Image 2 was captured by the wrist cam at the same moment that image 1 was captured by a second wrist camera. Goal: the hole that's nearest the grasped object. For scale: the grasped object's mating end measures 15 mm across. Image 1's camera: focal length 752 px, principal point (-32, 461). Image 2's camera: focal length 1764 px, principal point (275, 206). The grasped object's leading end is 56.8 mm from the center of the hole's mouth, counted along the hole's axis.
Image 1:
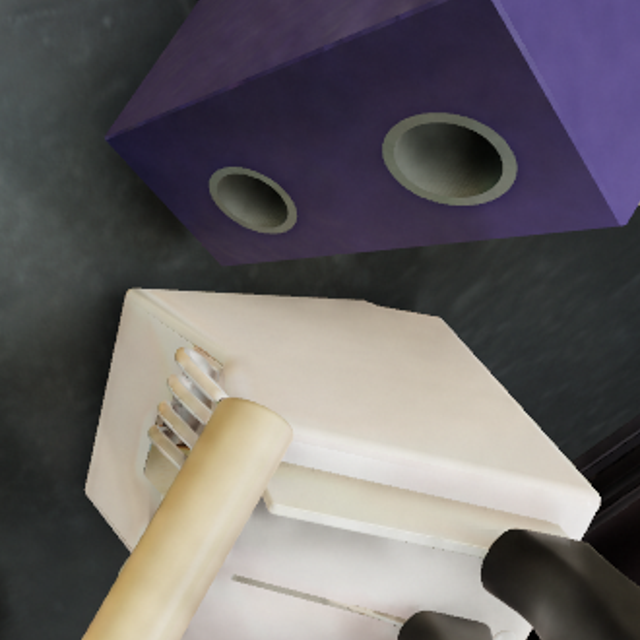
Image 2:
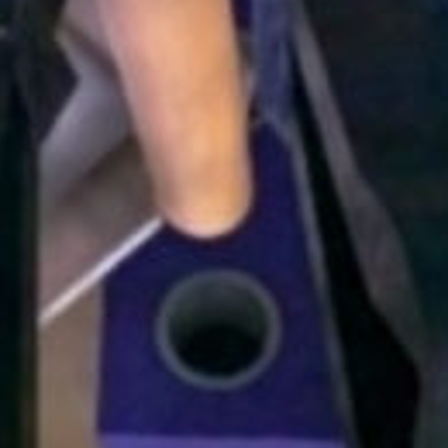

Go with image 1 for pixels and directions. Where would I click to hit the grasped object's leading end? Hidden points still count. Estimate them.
(258, 415)

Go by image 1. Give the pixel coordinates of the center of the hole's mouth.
(446, 161)

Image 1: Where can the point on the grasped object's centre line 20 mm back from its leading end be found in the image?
(206, 508)

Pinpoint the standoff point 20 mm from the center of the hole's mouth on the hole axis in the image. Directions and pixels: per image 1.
(390, 249)

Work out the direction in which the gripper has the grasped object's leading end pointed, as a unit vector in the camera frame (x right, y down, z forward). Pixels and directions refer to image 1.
[0.51, -0.85, 0.10]

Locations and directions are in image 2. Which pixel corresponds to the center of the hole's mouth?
(218, 328)

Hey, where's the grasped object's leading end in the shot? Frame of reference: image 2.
(206, 193)

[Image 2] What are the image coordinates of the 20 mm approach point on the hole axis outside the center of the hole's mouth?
(216, 299)

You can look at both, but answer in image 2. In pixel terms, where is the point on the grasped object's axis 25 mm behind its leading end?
(193, 142)

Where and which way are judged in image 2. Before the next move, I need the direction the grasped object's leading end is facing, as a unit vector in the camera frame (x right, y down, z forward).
[0.03, 0.28, 0.96]

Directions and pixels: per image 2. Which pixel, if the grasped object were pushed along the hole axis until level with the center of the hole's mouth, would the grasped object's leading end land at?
(213, 292)

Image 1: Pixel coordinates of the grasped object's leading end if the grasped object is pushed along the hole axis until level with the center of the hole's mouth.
(414, 173)

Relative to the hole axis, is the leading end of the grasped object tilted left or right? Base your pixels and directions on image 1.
left

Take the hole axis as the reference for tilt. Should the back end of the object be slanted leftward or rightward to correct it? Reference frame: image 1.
It should be slanted leftward.

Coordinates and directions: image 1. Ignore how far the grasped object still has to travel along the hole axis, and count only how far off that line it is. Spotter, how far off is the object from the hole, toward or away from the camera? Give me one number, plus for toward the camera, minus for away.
-6 mm

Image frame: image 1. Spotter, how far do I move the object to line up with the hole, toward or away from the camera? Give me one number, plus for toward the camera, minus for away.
+6 mm
